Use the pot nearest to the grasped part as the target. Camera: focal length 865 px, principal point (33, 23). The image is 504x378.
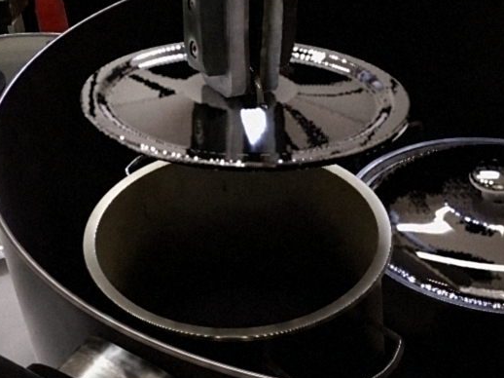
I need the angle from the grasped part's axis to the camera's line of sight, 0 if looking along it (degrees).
67 deg

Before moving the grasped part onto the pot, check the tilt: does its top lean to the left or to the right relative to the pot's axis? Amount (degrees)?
Right, 6 deg

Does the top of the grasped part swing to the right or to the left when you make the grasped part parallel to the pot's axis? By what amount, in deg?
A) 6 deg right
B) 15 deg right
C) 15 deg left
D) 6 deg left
D

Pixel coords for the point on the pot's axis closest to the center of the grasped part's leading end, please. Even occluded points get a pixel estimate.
(216, 117)

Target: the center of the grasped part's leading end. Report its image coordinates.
(238, 99)

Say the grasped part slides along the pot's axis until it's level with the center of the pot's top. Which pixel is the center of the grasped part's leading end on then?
(250, 206)

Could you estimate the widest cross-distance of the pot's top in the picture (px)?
309 px

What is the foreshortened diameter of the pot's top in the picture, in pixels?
194 px

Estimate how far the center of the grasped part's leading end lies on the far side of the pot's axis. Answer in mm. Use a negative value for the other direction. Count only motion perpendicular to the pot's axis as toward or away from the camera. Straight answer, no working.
10

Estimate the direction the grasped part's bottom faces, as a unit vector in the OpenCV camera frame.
[0.07, 0.95, 0.30]

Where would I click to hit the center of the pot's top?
(230, 226)

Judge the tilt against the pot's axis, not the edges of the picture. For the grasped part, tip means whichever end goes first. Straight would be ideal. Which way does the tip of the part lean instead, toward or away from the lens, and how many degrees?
Toward the lens, 7°

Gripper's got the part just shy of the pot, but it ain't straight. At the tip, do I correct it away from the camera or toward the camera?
Away
